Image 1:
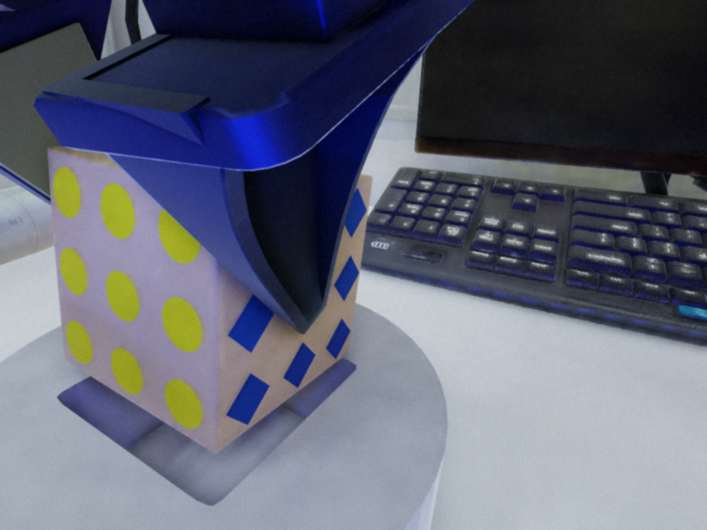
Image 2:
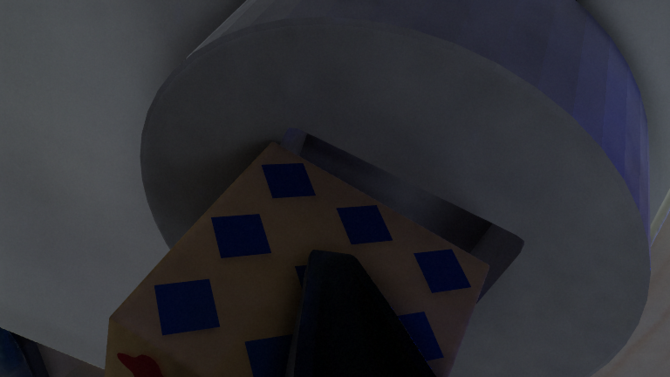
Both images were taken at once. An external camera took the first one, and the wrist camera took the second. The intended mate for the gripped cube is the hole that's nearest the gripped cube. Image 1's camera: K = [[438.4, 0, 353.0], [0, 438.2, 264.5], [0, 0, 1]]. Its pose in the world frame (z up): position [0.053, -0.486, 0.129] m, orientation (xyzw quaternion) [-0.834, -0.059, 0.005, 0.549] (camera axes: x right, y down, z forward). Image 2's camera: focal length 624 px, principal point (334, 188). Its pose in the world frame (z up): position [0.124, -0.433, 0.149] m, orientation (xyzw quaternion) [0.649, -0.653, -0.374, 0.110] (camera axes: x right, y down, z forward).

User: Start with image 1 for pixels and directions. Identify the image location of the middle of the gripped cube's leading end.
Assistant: (218, 358)

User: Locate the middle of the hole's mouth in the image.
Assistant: (218, 379)

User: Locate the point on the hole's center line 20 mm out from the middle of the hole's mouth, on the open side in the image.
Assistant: (213, 319)

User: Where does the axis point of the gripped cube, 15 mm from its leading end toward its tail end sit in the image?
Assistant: (220, 312)

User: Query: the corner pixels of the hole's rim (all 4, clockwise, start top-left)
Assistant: (51, 396), (222, 307), (361, 364), (211, 511)

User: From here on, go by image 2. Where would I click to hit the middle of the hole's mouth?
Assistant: (364, 257)

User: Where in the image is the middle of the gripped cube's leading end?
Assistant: (345, 269)

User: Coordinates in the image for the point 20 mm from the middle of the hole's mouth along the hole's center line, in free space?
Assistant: (338, 318)

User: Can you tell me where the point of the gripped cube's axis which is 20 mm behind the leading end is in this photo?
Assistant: (309, 326)

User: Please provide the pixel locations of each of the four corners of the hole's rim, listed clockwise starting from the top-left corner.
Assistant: (284, 122), (530, 241), (426, 362), (240, 269)

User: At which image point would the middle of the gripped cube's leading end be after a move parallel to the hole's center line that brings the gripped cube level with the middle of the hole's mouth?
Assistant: (350, 258)

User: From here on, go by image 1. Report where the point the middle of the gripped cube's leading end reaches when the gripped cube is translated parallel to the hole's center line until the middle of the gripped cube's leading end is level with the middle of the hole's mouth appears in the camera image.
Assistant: (219, 370)

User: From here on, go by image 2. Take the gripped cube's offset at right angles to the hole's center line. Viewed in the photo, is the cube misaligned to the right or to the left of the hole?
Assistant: Left

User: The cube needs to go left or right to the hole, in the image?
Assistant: Right

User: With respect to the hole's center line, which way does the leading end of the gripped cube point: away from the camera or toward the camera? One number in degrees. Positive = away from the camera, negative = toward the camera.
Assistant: 1.5

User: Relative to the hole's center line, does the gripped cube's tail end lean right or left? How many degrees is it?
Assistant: 5.6° left

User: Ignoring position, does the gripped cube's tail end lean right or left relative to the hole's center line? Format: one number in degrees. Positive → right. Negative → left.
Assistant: -5.6

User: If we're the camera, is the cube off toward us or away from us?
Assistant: away from us

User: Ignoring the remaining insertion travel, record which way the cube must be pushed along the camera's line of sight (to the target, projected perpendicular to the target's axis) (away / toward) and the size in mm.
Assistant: Toward, 3 mm

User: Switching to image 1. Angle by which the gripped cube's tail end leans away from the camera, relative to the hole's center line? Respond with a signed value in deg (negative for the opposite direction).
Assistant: 2.7

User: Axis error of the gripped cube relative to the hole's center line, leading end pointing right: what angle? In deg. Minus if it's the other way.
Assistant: -5.1

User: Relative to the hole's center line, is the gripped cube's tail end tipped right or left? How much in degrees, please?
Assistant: 5.1° right
